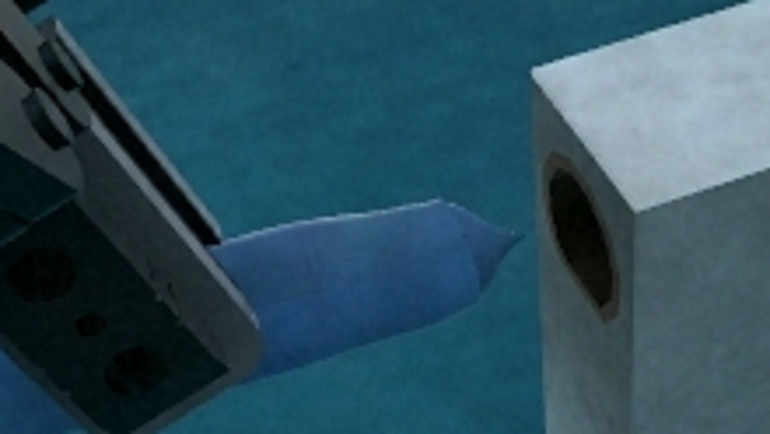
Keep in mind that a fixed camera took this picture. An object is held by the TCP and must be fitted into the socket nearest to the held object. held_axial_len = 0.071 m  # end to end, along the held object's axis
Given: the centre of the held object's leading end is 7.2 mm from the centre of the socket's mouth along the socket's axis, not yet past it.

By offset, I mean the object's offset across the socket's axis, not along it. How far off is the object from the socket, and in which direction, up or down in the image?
2 mm up
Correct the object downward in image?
Yes
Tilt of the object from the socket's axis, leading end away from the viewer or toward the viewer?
toward
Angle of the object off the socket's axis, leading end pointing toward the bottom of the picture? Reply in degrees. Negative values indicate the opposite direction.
+3.0
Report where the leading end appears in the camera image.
[527, 235]
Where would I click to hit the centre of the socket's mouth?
[580, 239]
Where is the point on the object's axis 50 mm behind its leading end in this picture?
[112, 347]
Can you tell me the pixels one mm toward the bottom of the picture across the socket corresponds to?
8.3
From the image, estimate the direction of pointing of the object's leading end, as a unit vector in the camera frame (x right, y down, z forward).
[0.96, -0.26, 0.08]
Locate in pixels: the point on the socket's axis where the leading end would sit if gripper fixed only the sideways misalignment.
[525, 257]
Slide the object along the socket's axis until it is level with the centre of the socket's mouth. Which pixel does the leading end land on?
[582, 216]
